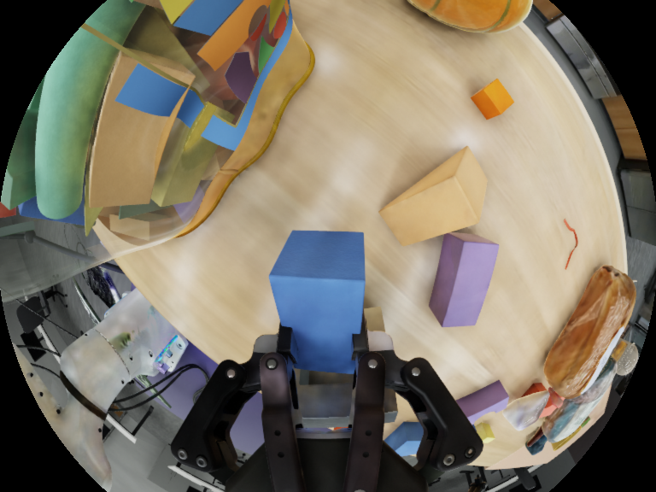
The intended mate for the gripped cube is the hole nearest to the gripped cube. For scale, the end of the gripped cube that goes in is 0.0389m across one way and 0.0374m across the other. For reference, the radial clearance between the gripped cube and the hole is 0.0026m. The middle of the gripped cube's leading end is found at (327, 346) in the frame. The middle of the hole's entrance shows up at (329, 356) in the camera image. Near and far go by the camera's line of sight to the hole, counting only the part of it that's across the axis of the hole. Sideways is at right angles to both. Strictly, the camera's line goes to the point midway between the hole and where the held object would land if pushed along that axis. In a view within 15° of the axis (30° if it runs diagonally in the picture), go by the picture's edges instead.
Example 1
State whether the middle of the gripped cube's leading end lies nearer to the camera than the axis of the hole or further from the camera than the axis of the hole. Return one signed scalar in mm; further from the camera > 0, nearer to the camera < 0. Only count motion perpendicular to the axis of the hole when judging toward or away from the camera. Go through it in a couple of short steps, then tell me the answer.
Leading end at (327, 346), hole at (329, 356)
Gap along the axis ≈ 17.5 mm
Pushed straight in, it lands at (332, 358)
Its miss has a component of 2.7 px nearer to the camera
Scale that way ≈ 1.2 px/mm
Offset = 2.7 / 1.2 = 2.3 mm
=> -2.3

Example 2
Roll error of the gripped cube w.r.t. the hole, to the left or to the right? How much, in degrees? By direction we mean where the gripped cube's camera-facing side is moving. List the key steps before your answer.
Across its leading end, its midline runs from (299, 344) to (356, 348)
Matched to the hole, that would run from (299, 346) to (356, 346)
So it's rolled about 6° to the left
=> Left, 6°

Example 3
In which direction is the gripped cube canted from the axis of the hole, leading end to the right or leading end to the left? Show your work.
Leading end at (327, 346)
50 mm back along its center line: (323, 292)
If it were straight, that would be at (307, 299)
The difference has a component of 17.6 px to the right
At about 2.01 px/mm, that's 17.6 / 2.01 = 8.8 mm
Its tail end leans asin(8.8 / 50) = 10° that way, so its leading end points to the left
=> Left

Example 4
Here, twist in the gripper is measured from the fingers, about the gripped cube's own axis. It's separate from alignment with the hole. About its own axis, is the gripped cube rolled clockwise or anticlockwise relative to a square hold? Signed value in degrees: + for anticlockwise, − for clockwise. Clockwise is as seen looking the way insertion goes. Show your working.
Across its leading end, its midline runs from (299, 344) to (356, 348)
Square in the fingers, that would run from (299, 347) to (356, 345)
So it's rolled about 7° clockwise
=> -7

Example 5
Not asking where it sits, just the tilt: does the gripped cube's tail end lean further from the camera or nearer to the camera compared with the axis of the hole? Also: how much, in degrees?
Further, 1°

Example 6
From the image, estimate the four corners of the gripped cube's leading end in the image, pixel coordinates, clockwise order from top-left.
(305, 322), (357, 325), (354, 374), (293, 369)

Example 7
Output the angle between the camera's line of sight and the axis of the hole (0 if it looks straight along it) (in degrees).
28°

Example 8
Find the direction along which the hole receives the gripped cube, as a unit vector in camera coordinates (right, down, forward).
[0.19, 0.79, 0.58]

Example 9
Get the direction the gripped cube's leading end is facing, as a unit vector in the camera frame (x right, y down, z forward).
[0.04, 0.85, 0.52]

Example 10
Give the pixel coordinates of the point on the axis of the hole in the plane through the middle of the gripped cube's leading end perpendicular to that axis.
(324, 345)
